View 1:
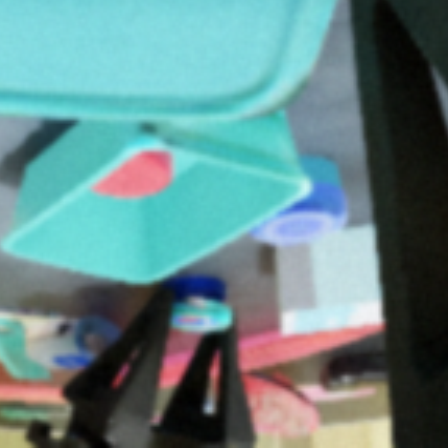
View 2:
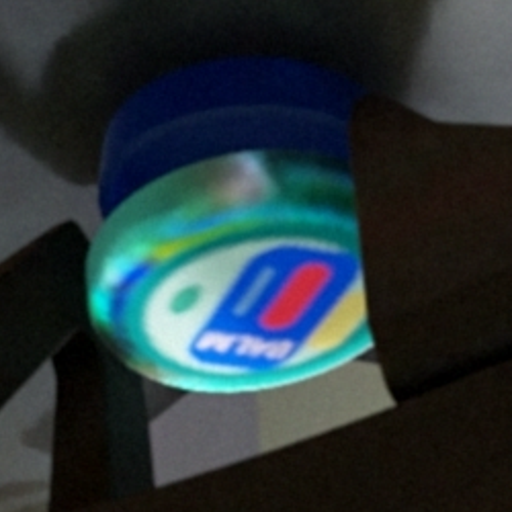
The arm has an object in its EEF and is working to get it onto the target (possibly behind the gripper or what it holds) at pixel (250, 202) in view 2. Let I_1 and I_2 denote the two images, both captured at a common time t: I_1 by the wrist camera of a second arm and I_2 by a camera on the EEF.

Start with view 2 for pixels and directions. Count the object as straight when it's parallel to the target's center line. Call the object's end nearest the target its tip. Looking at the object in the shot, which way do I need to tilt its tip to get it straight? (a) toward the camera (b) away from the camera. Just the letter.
a
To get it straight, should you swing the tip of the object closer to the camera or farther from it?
closer
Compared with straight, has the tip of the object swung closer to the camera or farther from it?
farther
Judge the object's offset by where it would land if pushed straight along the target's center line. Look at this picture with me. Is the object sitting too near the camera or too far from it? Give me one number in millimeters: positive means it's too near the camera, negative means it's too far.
-2 mm
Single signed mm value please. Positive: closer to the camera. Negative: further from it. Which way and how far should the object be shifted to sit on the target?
2
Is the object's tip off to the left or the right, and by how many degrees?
The left, 7°
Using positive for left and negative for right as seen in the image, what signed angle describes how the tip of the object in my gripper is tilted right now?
7°
